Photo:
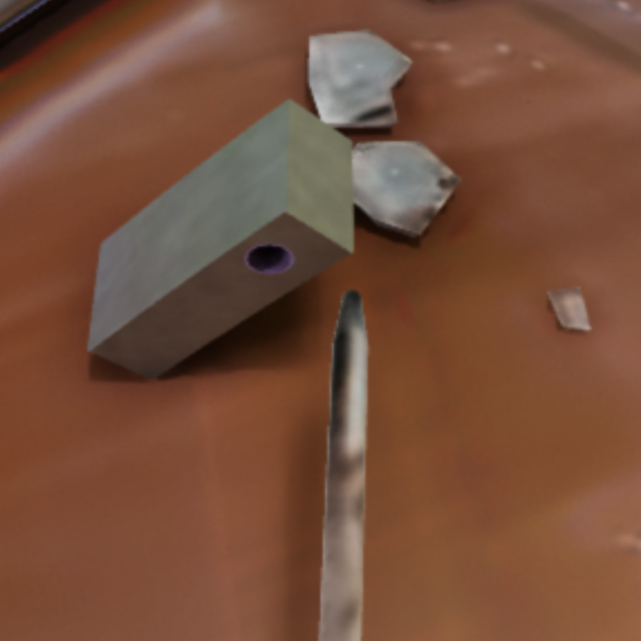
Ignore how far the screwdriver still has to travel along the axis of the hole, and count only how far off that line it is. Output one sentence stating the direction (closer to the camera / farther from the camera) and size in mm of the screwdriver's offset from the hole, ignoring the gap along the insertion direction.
The screwdriver is 2.4 mm closer to the camera.
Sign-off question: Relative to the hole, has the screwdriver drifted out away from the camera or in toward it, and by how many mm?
In toward the camera, 2.4 mm
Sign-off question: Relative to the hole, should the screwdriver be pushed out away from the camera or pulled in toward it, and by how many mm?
Out away from the camera, 2.4 mm
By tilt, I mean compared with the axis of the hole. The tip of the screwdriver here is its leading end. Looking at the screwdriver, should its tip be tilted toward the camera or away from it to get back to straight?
toward
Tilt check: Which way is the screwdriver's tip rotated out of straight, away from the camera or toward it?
The tip is rotated 4° away from the camera.
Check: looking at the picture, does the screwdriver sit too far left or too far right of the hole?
Too far right
